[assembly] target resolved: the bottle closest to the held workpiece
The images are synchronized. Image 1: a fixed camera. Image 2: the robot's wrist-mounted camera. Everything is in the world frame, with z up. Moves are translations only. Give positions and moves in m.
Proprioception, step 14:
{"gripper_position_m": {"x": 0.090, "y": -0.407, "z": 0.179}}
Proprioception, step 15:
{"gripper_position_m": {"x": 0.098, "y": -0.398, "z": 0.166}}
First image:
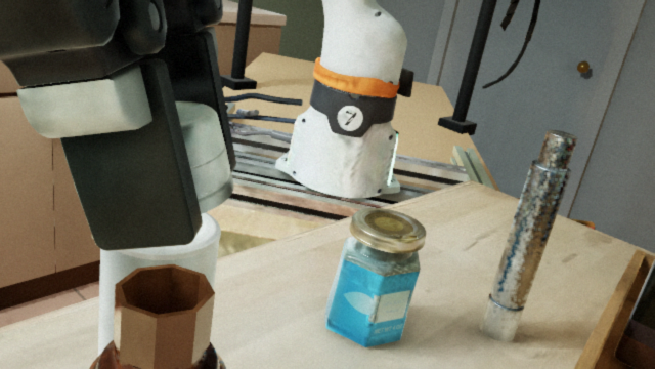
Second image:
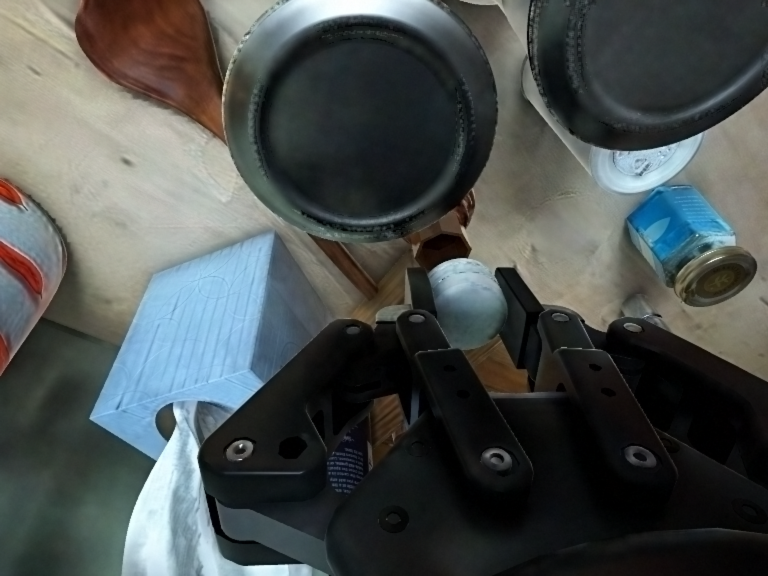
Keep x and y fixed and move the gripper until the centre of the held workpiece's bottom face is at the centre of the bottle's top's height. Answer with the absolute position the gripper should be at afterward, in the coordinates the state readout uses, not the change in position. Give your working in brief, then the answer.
Now at {"x": 0.098, "y": -0.398, "z": 0.166}
Move by {"x": 0.000, "y": 0.000, "z": -0.025}
x: 0.098 + 0.000 = 0.098
y: -0.398 + 0.000 = -0.398
z: 0.166 - 0.025 = 0.141
Final answer: {"x": 0.098, "y": -0.398, "z": 0.141}
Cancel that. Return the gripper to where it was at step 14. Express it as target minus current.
{"x": -0.008, "y": -0.009, "z": 0.013}
